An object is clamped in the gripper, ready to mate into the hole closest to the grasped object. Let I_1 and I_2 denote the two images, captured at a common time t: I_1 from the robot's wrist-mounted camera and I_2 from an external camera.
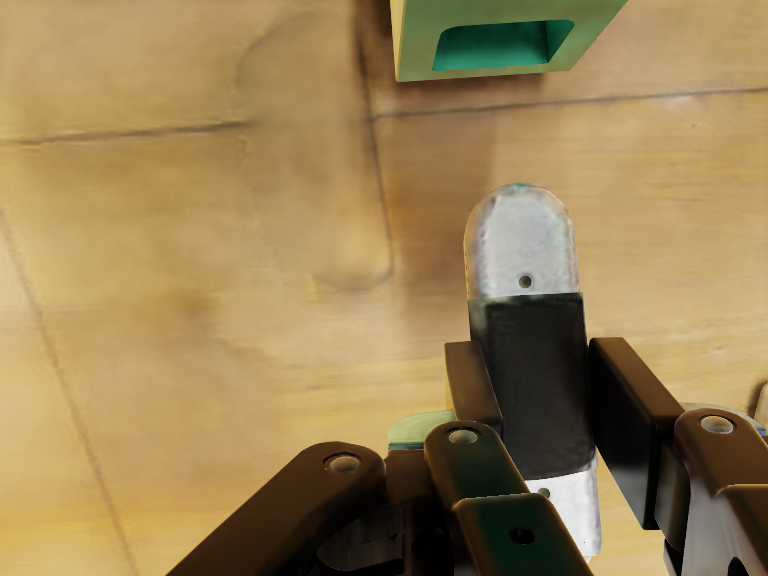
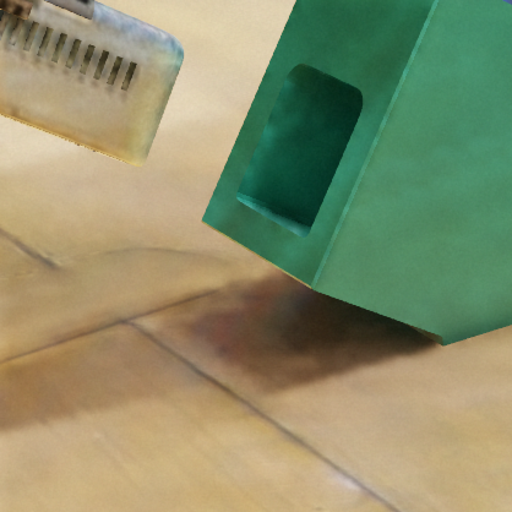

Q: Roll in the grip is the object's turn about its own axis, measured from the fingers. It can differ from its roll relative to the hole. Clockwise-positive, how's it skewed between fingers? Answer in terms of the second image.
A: -5°
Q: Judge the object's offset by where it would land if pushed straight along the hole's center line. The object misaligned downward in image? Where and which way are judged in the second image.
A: Yes
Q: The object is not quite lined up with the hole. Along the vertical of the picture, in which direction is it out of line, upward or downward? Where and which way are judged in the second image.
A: Downward
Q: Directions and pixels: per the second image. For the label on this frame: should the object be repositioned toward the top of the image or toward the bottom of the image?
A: Top
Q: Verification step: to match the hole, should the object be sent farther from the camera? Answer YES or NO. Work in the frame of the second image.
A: YES
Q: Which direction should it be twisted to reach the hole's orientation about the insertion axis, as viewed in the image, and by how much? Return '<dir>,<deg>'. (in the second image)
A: clockwise,6
